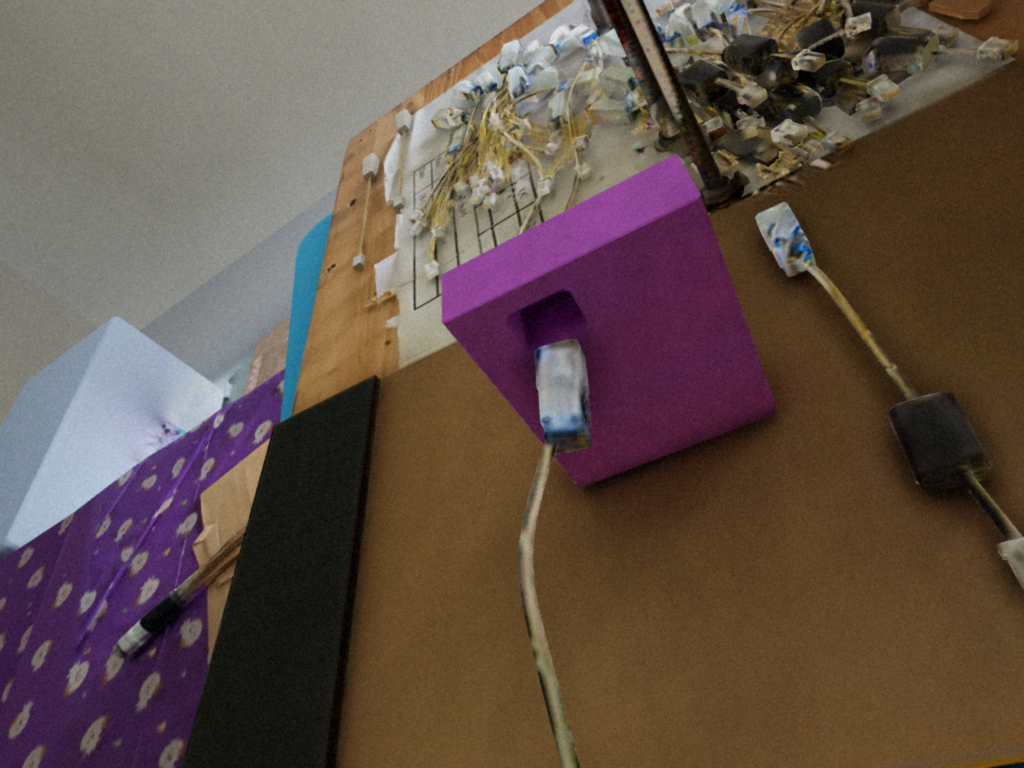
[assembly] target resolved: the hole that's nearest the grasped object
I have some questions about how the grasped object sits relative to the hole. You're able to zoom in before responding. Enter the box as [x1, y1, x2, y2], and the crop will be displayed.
[420, 280, 660, 520]
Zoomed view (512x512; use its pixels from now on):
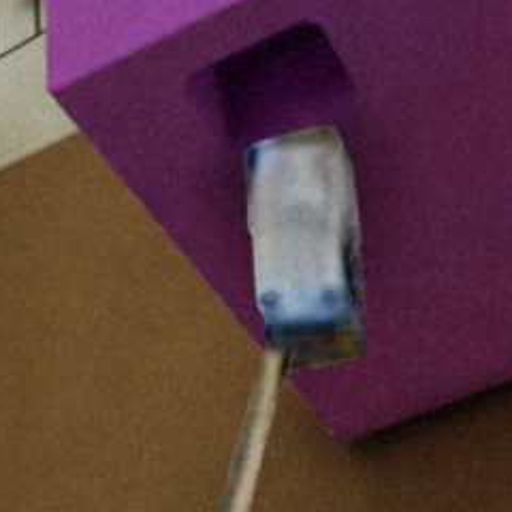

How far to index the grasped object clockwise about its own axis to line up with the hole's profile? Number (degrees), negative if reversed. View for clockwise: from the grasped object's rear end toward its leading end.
-7

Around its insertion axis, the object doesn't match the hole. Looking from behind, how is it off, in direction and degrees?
Clockwise by 7°

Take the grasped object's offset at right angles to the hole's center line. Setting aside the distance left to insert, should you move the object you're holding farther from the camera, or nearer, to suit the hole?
Nearer

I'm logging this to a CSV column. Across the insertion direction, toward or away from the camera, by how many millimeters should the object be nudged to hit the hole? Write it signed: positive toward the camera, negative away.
9.5

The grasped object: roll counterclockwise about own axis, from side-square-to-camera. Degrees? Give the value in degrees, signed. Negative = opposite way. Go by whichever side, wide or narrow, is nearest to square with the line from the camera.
12

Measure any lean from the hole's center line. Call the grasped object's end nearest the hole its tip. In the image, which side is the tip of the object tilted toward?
Right

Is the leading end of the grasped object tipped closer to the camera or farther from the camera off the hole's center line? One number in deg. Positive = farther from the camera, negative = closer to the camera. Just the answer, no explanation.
-3

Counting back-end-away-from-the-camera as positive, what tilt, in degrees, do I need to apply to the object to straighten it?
-3 degrees

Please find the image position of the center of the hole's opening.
(272, 91)

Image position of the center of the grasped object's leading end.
(297, 154)

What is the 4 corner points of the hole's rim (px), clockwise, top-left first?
(175, 80), (313, 14), (365, 101), (234, 161)

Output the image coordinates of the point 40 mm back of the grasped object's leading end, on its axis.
(334, 432)

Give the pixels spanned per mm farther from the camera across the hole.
6.5

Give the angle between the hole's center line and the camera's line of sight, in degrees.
40°

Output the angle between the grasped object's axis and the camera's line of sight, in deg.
46°

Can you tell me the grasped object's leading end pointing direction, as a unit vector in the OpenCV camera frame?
[-0.04, -0.75, 0.66]

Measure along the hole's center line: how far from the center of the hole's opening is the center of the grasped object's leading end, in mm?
1.3 mm

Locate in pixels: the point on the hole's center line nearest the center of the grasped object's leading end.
(273, 98)

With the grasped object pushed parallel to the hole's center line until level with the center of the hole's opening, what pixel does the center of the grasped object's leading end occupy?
(296, 146)

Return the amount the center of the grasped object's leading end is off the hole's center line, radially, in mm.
9.6 mm
